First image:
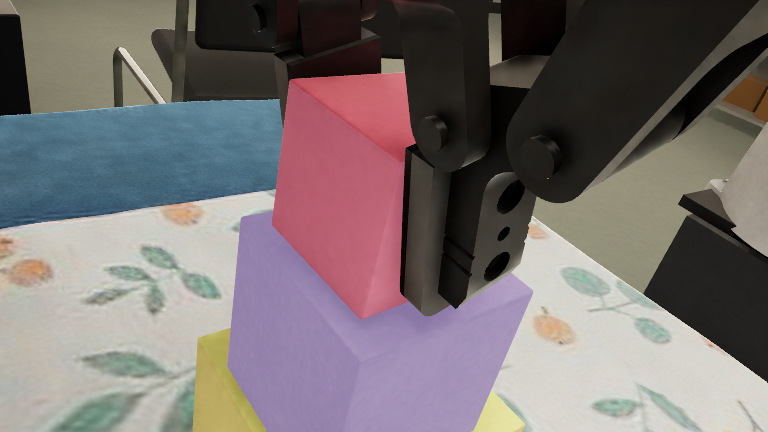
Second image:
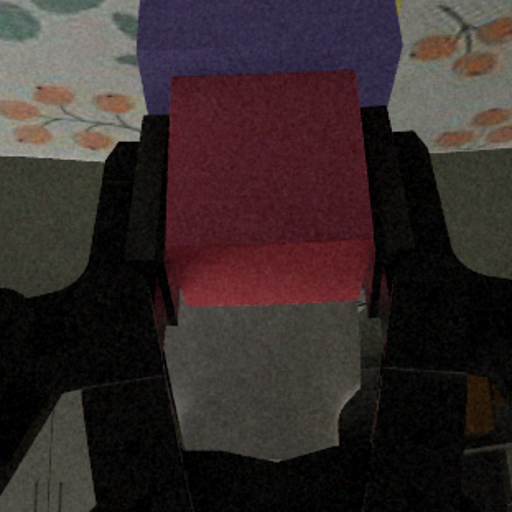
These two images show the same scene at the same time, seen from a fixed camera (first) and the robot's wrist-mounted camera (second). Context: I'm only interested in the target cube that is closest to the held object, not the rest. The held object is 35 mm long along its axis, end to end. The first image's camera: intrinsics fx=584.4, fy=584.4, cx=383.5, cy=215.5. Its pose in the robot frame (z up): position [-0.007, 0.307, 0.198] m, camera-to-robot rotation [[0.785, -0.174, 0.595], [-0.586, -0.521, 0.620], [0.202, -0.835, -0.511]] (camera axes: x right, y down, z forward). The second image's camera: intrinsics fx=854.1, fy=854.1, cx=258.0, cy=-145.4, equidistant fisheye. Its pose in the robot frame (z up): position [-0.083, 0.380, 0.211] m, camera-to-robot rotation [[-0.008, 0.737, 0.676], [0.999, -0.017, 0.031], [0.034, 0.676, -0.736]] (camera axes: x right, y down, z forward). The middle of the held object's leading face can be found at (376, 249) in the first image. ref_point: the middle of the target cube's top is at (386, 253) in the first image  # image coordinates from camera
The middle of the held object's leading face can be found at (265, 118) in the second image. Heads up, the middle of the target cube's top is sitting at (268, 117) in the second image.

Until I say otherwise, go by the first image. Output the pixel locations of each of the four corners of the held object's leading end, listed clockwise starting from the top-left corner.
(270, 225), (387, 197), (481, 274), (360, 321)
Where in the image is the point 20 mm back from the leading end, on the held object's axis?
(395, 172)
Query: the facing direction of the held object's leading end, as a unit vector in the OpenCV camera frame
[-0.20, 0.83, 0.52]
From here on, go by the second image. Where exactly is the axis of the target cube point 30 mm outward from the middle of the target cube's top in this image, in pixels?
(274, 250)
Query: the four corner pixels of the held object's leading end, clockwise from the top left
(171, 74), (355, 67), (345, 153), (188, 159)
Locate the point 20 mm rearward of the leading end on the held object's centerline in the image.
(268, 207)
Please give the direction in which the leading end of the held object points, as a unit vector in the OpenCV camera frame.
[-0.03, -0.67, 0.74]
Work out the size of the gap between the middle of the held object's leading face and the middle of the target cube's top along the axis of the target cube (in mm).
3 mm
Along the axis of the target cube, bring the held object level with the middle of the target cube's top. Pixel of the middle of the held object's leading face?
(264, 107)
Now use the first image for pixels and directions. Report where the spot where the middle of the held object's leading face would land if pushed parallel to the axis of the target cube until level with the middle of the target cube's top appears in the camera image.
(373, 259)
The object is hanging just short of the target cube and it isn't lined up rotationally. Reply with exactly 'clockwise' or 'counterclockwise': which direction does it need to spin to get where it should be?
clockwise
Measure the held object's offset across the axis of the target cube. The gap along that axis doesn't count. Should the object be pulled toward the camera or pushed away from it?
pushed
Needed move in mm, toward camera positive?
-4 mm
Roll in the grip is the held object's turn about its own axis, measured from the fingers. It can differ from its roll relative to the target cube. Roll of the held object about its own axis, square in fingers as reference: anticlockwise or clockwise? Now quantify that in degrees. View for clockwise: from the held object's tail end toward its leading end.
0°
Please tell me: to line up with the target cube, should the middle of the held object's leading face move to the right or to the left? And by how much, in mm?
right, 3 mm
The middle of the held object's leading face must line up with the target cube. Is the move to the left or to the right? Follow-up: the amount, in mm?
right, 3 mm
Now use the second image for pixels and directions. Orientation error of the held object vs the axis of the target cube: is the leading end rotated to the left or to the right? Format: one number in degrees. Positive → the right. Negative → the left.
0
